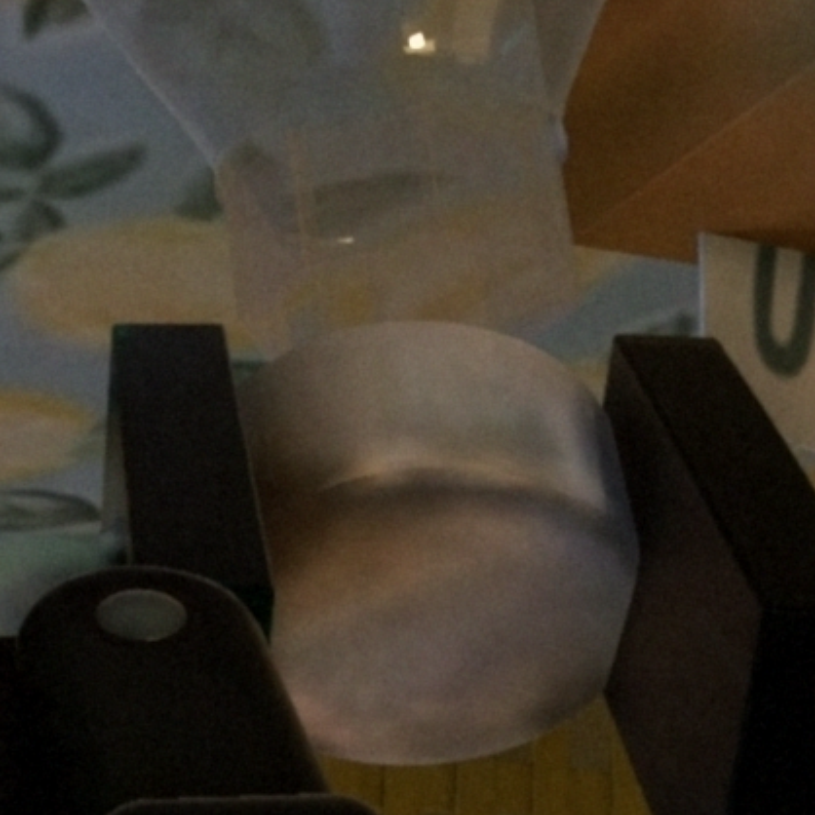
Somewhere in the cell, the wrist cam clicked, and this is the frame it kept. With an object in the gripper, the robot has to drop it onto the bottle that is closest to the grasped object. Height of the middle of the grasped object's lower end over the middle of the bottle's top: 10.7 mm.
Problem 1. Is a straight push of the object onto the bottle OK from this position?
Not yet. Swing the object's back end 25.6° further from the camera, pivoting on its leading end. Move the object 2 mm to the right and 2 mm nearer to the camera. Then push it straight on.
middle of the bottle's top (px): (409, 312)
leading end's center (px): (399, 472)
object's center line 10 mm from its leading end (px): (415, 581)
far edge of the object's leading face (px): (420, 616)
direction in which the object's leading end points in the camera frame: [0.05, -0.68, 0.74]
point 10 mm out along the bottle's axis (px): (428, 450)
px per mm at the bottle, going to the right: 15.2
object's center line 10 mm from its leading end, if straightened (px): (418, 616)
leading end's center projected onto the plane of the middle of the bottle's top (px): (379, 326)
